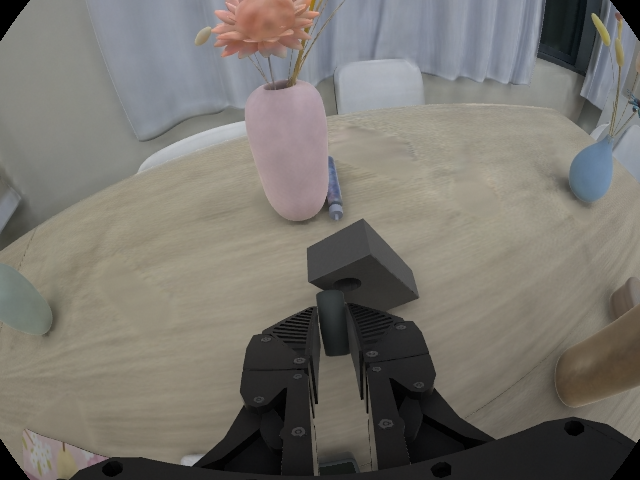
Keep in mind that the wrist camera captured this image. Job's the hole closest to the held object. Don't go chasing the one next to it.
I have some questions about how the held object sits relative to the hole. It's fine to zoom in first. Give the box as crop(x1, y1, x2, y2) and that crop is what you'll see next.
crop(260, 230, 390, 360)
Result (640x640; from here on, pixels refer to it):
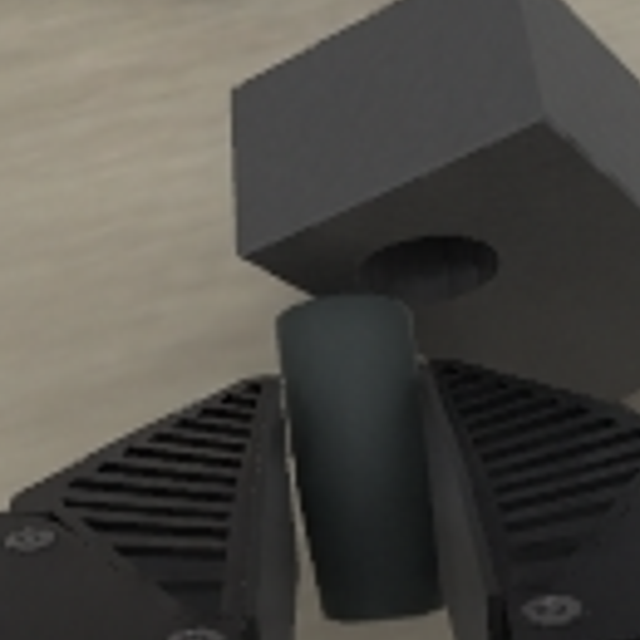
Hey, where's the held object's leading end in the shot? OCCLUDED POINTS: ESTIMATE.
x=341, y=310
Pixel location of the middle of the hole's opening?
x=427, y=271
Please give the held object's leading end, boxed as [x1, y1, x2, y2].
[273, 291, 409, 328]
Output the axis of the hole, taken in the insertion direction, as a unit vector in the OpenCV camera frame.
[-0.06, -0.78, 0.62]
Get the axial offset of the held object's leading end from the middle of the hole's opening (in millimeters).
3 mm
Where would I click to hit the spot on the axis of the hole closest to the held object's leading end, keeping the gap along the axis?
x=430, y=292
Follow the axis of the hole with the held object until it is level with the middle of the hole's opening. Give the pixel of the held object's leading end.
x=339, y=289
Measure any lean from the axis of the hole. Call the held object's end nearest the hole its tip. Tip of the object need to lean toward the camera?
No
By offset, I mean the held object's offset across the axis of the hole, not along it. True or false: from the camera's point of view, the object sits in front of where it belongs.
False
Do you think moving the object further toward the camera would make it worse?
No
